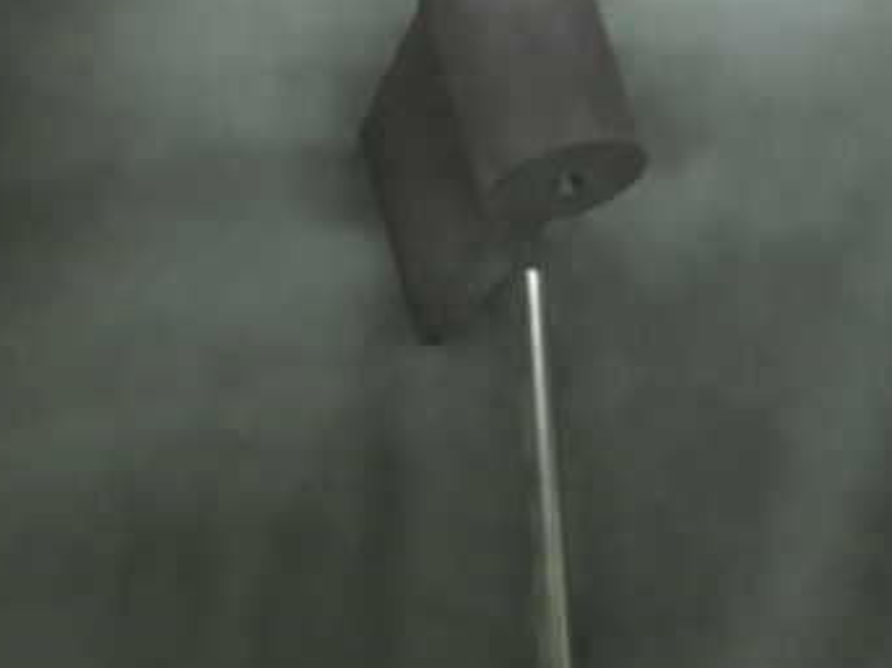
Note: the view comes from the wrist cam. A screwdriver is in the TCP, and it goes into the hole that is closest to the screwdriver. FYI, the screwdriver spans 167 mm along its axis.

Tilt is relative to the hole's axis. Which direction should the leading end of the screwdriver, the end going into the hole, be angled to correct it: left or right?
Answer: left
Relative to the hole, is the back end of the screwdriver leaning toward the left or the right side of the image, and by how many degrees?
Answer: Toward the left side, 11.7 degrees
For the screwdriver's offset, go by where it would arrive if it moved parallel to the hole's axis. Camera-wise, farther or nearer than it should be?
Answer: Farther
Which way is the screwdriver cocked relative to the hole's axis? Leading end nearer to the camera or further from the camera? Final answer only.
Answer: further
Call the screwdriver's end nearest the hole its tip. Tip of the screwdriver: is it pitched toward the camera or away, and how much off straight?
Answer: Away, 4.0°
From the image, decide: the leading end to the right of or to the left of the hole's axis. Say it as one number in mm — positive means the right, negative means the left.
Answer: -8
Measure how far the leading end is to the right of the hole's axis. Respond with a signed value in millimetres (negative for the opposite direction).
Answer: -8
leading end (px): (530, 271)
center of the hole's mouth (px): (566, 184)
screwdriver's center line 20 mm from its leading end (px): (541, 416)
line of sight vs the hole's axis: 66.9°
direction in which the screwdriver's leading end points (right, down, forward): [-0.10, -0.96, 0.28]
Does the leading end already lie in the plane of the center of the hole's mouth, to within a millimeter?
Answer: no
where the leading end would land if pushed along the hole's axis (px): (515, 222)
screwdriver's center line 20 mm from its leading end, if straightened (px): (574, 412)
